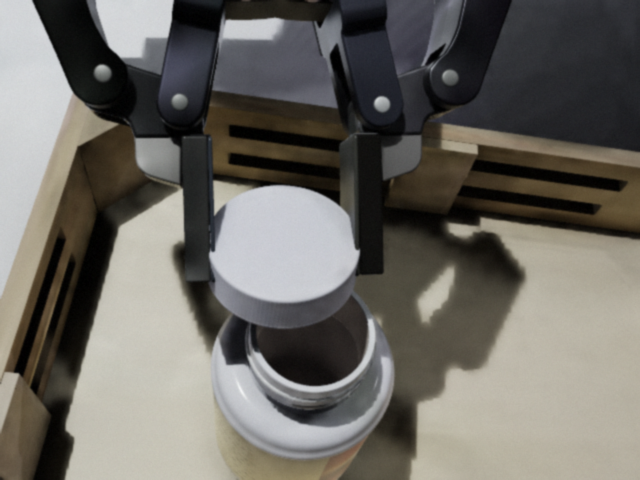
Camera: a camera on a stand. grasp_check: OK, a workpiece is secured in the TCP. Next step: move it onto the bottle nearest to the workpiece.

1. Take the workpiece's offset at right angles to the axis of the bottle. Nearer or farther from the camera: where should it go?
nearer
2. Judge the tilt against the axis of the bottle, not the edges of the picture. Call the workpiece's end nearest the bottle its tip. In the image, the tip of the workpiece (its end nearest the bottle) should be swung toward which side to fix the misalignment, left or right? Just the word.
left
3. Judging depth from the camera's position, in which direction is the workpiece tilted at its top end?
Away from the camera's position
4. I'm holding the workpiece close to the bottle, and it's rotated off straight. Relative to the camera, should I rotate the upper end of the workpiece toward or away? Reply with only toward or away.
toward
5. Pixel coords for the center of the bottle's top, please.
(313, 330)
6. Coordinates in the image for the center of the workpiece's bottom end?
(281, 266)
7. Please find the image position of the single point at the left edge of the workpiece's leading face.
(208, 254)
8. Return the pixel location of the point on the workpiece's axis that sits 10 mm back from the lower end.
(284, 242)
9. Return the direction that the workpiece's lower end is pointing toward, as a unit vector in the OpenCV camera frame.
[-0.09, 0.65, 0.75]
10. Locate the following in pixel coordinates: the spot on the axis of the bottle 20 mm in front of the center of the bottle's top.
(321, 299)
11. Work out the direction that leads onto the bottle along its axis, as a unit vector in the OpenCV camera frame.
[-0.11, 0.50, 0.86]
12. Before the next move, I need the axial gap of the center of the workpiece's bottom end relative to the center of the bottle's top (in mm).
12 mm
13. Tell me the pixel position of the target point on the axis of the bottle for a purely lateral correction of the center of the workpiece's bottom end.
(318, 313)
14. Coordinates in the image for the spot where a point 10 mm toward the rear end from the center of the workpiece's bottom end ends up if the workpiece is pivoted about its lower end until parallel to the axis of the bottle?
(284, 248)
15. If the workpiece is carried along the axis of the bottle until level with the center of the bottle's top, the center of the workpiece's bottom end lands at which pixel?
(279, 286)
